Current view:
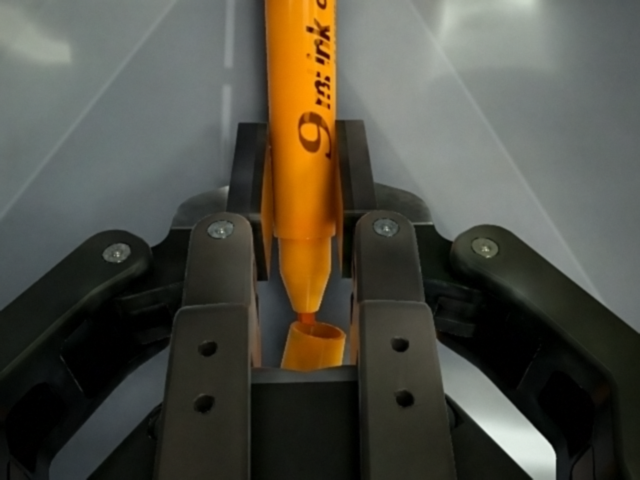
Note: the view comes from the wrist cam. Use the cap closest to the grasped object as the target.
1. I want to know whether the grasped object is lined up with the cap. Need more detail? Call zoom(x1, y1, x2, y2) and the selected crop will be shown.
zoom(220, 190, 390, 360)
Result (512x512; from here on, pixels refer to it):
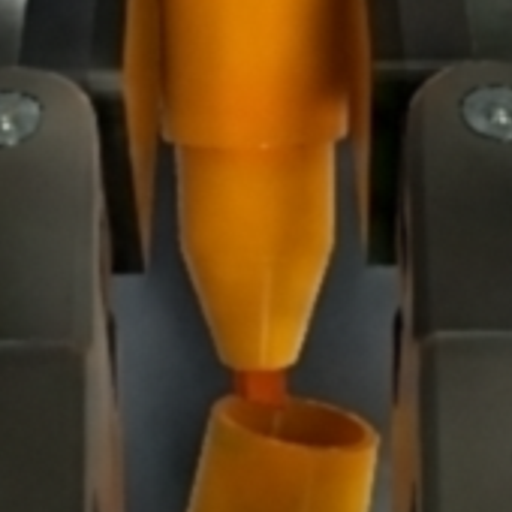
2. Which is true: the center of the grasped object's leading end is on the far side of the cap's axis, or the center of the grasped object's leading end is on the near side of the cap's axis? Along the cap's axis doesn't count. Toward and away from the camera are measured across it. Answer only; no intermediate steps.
Near side
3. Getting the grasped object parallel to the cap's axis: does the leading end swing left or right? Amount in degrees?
Left, 11.2 deg
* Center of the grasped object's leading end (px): (264, 411)
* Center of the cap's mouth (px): (295, 421)
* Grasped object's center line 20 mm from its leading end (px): (260, 200)
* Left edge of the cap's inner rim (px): (224, 407)
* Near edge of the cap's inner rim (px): (292, 443)
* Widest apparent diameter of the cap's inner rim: 144 px
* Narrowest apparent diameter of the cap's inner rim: 43 px
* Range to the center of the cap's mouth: 15.2 cm
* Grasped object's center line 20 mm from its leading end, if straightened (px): (303, 203)
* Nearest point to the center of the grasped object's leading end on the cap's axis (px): (297, 410)
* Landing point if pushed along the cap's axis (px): (262, 422)
